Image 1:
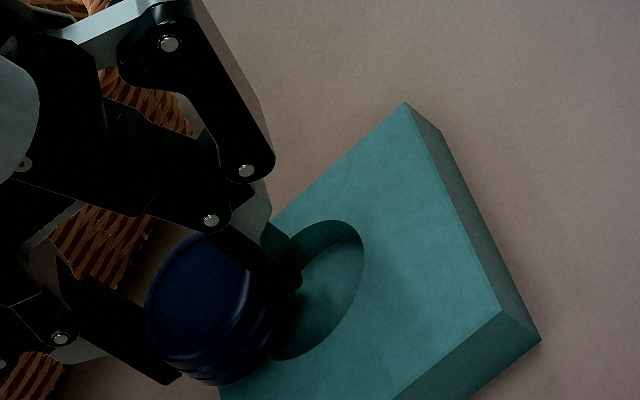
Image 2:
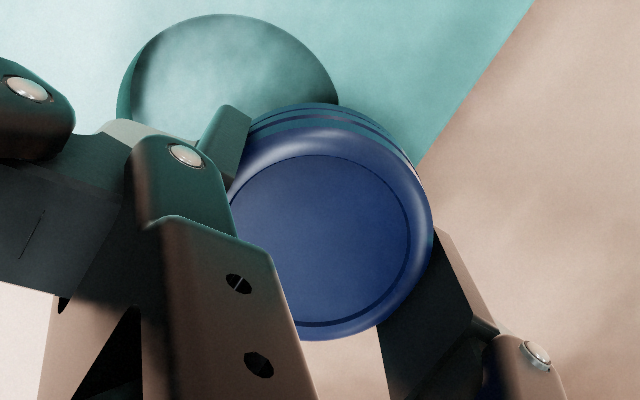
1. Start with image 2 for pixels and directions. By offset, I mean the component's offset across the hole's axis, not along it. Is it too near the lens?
No
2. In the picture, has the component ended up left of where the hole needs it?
No
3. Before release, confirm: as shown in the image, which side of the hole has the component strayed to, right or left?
Right
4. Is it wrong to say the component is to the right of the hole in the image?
No
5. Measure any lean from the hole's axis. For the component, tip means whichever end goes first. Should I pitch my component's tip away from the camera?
No.
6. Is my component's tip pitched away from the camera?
Yes.
